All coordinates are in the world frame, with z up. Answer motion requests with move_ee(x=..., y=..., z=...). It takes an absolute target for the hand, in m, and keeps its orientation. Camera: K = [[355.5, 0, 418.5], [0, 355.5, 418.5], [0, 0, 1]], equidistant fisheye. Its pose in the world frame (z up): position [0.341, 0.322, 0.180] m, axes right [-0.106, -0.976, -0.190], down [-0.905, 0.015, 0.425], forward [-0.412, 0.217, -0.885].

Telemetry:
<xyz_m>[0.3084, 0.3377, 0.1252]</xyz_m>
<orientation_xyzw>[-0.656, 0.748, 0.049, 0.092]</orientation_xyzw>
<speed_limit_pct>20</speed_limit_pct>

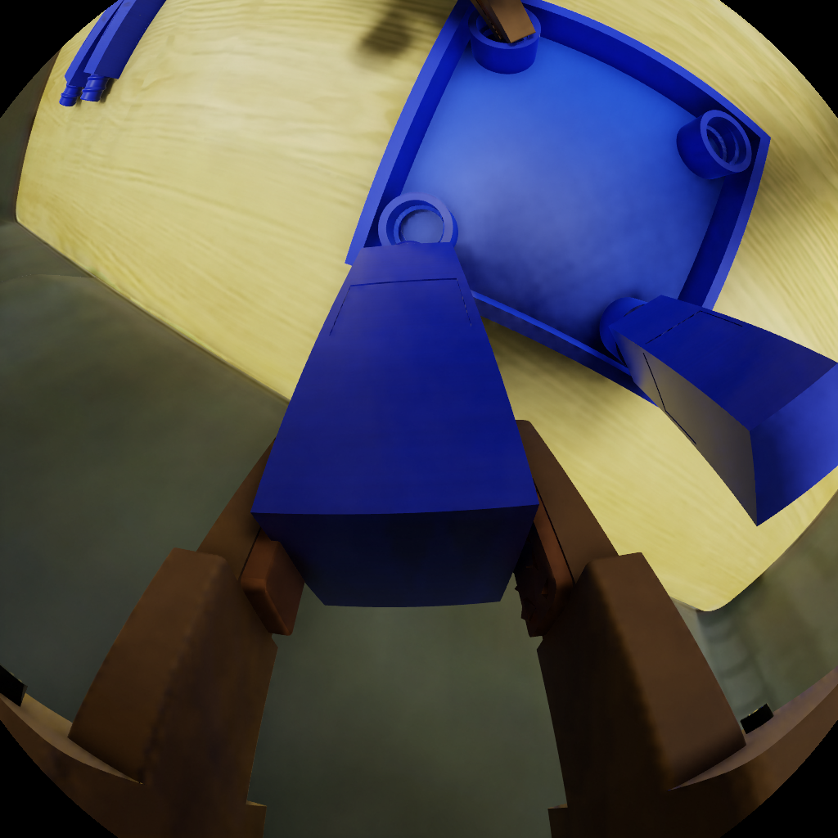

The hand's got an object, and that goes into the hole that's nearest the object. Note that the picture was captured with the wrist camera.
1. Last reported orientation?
[-0.656, 0.748, 0.049, 0.092]
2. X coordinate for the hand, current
0.3084
